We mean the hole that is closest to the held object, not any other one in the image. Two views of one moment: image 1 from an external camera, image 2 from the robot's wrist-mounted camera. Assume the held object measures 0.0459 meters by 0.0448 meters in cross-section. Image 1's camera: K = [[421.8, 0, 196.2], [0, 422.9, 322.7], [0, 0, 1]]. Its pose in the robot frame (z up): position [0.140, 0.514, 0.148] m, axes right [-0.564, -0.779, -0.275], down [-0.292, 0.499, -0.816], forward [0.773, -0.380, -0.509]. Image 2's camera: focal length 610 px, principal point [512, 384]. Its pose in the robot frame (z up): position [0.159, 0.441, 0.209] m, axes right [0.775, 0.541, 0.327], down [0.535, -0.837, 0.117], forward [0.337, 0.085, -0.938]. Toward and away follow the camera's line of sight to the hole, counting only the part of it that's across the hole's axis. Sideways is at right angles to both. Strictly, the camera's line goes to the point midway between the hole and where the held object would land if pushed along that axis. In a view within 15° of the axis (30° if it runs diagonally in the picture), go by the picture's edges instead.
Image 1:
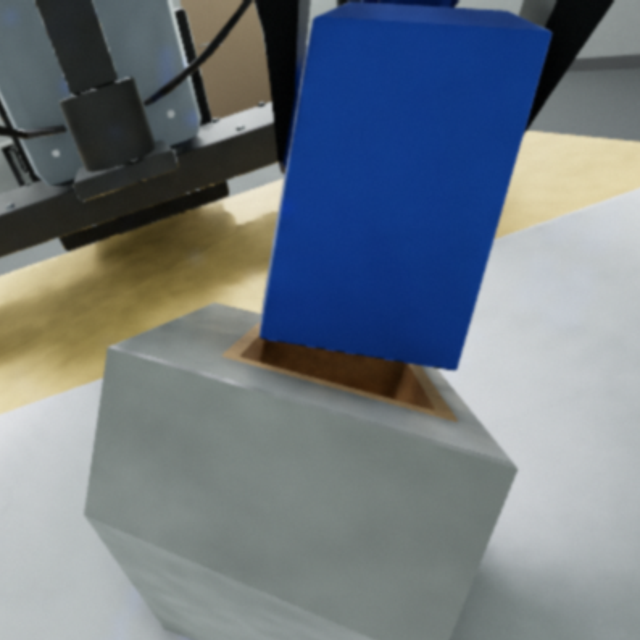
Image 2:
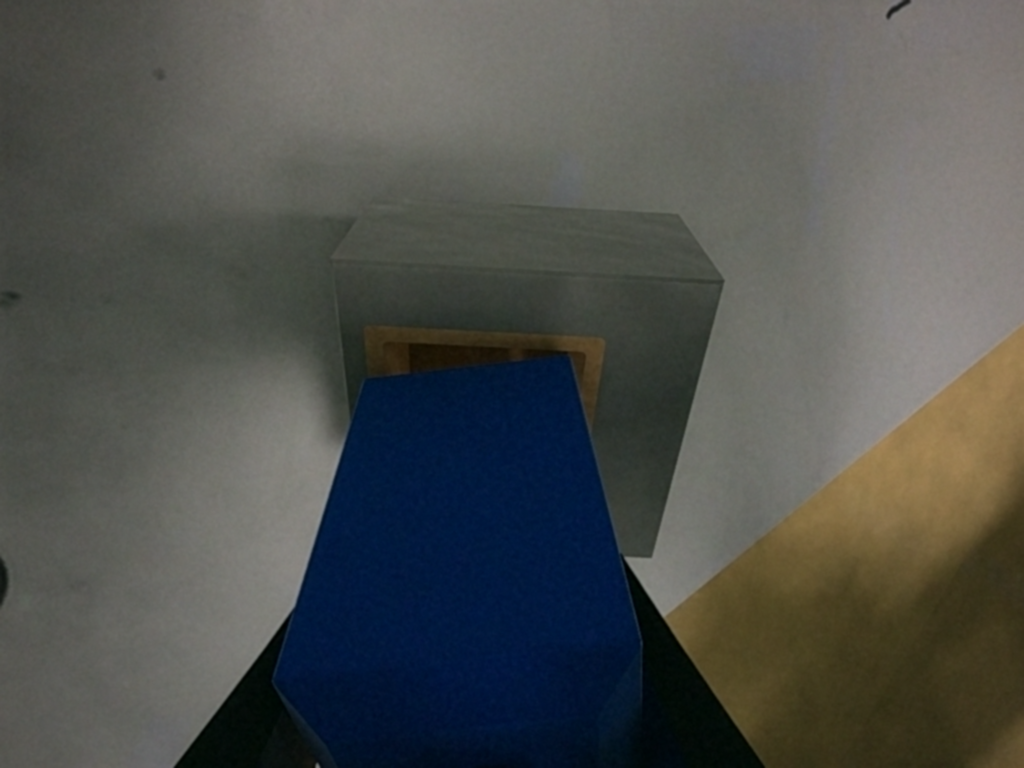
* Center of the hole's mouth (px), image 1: [333, 359]
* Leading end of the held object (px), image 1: [340, 333]
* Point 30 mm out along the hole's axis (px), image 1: [360, 257]
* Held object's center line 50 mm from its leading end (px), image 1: [379, 149]
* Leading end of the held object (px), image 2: [480, 446]
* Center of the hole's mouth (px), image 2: [482, 426]
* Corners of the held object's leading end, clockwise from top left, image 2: [361, 377], [570, 353], [580, 504], [403, 524]
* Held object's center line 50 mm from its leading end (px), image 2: [479, 631]
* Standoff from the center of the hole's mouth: 8 mm
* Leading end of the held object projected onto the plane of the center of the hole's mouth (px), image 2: [481, 426]
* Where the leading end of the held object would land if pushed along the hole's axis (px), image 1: [333, 359]
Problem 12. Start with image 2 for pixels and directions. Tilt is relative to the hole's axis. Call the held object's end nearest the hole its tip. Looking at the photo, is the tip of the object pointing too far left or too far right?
It's pointing too far left.
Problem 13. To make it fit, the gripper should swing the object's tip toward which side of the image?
Right
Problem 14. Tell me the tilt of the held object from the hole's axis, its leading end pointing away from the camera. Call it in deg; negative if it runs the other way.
1
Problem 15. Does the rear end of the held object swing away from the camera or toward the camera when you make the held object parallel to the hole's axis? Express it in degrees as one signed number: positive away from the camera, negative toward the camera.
1
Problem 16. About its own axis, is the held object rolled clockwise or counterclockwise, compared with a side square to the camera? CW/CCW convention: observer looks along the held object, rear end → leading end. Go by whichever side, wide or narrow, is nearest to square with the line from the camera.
Counterclockwise
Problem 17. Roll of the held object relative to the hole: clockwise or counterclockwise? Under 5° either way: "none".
Counterclockwise
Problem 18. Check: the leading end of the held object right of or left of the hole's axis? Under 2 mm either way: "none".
none
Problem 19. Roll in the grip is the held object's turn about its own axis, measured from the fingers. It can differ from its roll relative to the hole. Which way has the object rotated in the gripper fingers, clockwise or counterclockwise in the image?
Counterclockwise
